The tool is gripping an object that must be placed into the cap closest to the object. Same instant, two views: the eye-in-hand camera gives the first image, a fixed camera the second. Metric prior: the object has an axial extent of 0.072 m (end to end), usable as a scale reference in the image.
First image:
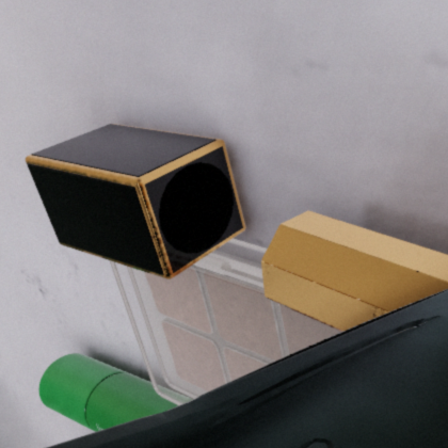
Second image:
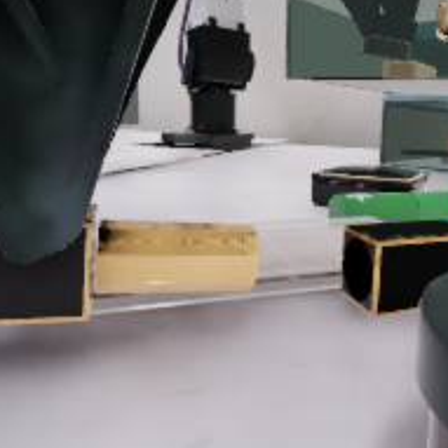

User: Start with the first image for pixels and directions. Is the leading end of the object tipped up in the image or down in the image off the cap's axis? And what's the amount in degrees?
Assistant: up, 4.7 deg
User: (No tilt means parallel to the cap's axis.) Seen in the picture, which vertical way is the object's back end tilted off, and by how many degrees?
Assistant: Down, 4.7°
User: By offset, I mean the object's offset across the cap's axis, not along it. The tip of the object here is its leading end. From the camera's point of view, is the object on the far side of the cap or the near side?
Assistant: The near side
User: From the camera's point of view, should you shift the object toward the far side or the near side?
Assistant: The far side
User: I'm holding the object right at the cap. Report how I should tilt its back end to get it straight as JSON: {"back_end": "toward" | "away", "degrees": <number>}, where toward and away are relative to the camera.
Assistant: {"back_end": "away", "degrees": 1.6}
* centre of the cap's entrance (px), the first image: (198, 208)
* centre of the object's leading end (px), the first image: (298, 259)
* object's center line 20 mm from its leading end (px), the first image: (391, 294)
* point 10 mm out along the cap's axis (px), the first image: (233, 216)
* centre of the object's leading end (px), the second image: (250, 256)
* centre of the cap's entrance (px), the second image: (357, 269)
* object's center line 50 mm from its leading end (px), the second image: (23, 256)
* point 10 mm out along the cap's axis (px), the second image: (325, 272)
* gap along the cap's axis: 31 mm
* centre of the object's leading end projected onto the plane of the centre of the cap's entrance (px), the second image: (355, 248)
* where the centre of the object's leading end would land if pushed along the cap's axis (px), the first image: (177, 228)
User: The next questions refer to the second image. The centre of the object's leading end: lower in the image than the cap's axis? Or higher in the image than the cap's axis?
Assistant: higher
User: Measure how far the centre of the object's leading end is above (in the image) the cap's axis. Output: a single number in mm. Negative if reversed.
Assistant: +6
